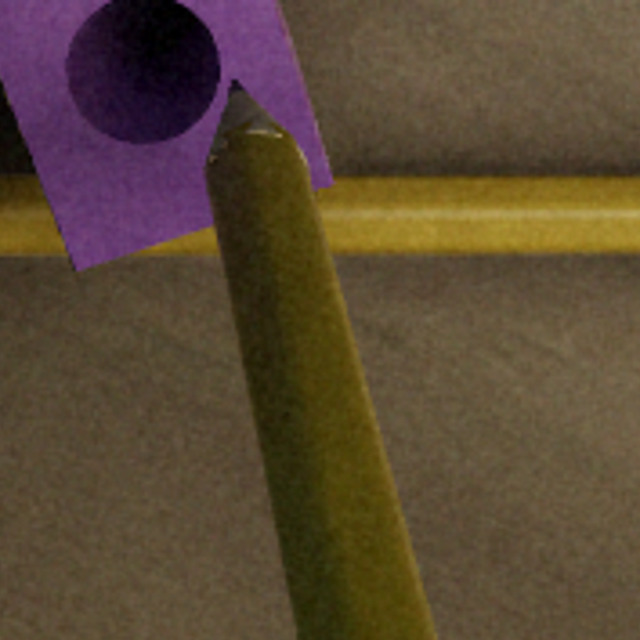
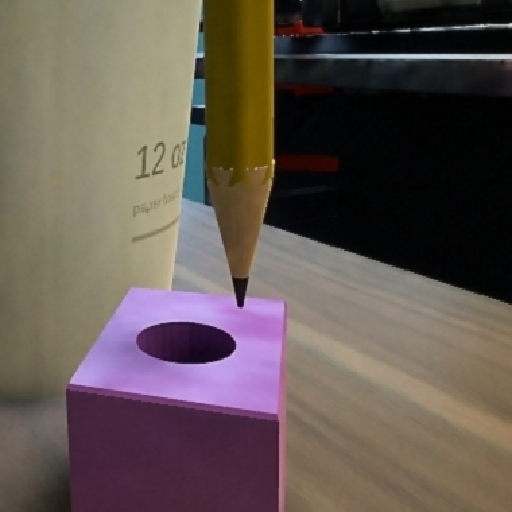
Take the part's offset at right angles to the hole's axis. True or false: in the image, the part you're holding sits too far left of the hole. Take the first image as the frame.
False
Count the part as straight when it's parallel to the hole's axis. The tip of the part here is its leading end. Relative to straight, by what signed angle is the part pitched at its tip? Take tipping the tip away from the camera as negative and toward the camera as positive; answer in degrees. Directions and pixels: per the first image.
+4°
